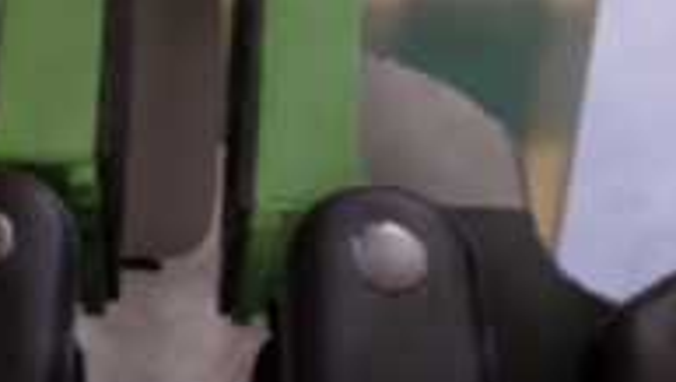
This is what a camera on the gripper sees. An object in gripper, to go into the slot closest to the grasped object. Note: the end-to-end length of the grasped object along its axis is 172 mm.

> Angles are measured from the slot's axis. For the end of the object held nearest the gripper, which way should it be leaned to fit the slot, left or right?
right

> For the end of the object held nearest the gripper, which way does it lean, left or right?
left

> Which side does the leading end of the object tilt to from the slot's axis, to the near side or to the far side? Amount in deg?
far side, 13.2 deg

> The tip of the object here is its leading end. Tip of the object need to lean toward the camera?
Yes
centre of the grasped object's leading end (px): (155, 257)
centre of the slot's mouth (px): (110, 260)
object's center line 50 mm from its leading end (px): (169, 77)
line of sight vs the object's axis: 24.2 deg
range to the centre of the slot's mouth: 17.8 cm
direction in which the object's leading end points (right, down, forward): [-0.03, 0.55, 0.84]
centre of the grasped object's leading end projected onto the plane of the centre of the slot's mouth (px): (149, 269)
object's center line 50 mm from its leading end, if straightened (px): (256, 31)
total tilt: 15.6 deg
